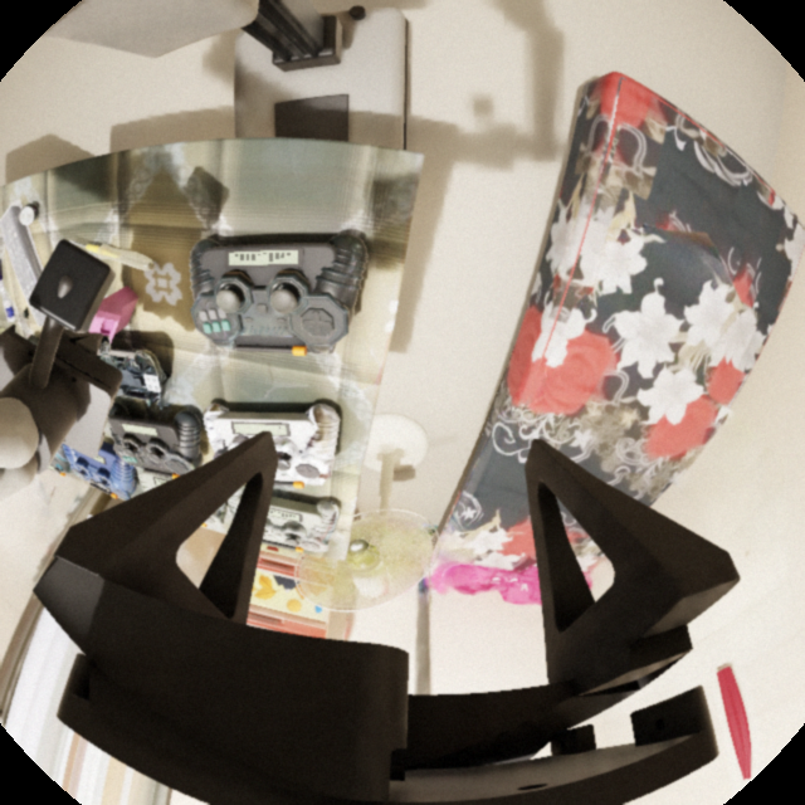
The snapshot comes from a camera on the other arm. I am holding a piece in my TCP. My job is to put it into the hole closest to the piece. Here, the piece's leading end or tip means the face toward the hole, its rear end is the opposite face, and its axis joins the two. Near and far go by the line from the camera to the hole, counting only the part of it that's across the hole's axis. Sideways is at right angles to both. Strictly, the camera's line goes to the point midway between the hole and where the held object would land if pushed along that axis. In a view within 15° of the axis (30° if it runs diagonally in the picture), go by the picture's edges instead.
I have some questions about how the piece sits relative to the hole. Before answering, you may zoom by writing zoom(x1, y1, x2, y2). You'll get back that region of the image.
zoom(60, 270, 190, 400)
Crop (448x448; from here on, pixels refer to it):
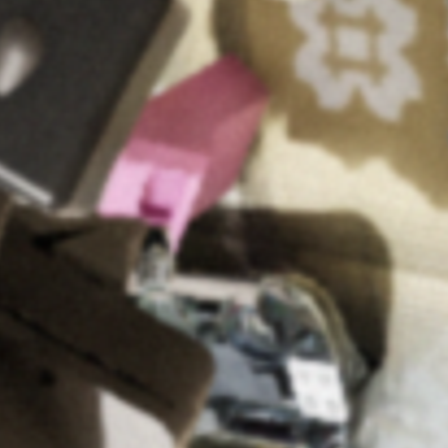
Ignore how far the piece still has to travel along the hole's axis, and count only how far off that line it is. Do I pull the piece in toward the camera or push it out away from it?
Push it out away from the camera, 7.6 mm.
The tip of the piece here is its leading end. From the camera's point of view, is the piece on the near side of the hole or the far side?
The near side.
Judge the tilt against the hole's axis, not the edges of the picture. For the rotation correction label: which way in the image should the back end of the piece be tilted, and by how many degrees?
Right, 13°
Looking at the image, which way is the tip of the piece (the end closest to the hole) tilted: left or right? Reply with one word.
right
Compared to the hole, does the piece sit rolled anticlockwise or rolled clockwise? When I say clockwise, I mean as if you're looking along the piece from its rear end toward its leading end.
anticlockwise
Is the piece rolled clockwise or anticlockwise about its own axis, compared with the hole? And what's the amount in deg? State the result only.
21° anticlockwise
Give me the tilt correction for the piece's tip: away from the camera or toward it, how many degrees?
Toward the camera, 24°
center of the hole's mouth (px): (161, 194)
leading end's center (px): (155, 251)
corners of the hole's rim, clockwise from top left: (151, 164), (190, 173), (171, 223), (134, 215)
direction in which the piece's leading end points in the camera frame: [-0.50, -0.48, 0.72]
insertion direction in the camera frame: [-0.47, -0.80, 0.37]
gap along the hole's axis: 30.9 mm
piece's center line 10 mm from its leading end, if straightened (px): (154, 277)
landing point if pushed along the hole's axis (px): (159, 174)
